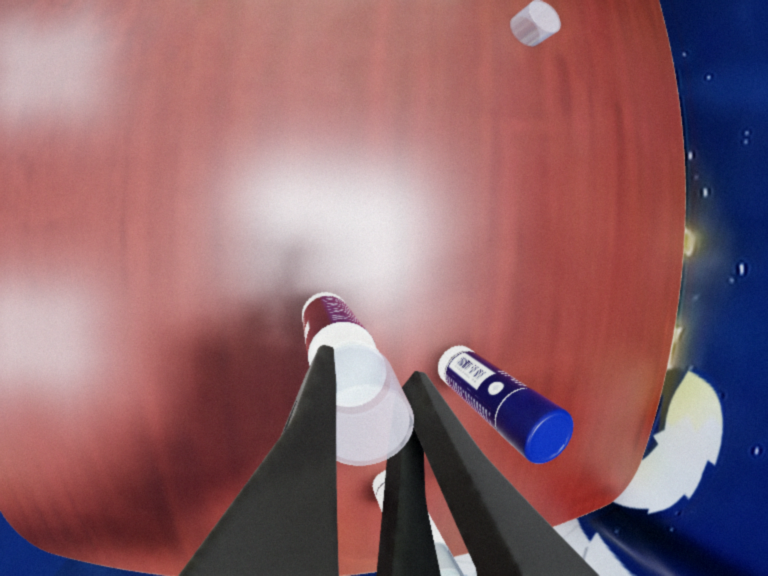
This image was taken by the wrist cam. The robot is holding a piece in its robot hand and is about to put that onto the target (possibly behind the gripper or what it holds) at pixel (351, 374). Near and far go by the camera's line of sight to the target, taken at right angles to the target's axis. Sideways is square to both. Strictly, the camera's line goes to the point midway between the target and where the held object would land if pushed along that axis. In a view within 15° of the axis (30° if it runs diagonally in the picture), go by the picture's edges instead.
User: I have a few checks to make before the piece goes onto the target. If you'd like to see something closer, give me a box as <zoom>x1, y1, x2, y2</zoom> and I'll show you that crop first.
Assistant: <zoom>270, 300, 440, 470</zoom>
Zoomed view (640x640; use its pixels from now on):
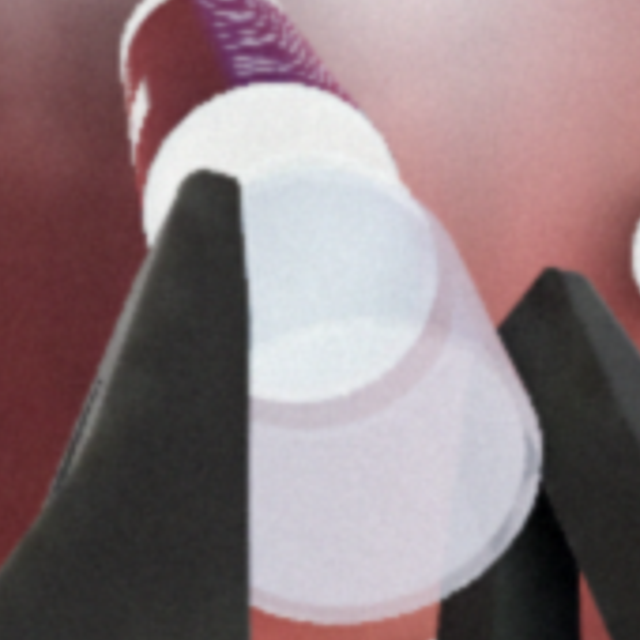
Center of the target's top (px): [305, 282]
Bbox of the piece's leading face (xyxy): [159, 169, 466, 438]
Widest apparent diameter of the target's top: 272 px
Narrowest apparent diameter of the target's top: 248 px
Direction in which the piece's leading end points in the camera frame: [-0.19, -0.25, 0.95]
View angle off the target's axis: 23°
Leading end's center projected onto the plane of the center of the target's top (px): [309, 300]

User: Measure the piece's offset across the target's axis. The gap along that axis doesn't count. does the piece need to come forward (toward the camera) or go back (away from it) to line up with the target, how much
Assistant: forward, 1.6 mm

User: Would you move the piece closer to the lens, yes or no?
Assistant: Yes

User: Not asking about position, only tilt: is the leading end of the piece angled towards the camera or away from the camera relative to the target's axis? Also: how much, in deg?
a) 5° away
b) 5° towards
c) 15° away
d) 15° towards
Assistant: b
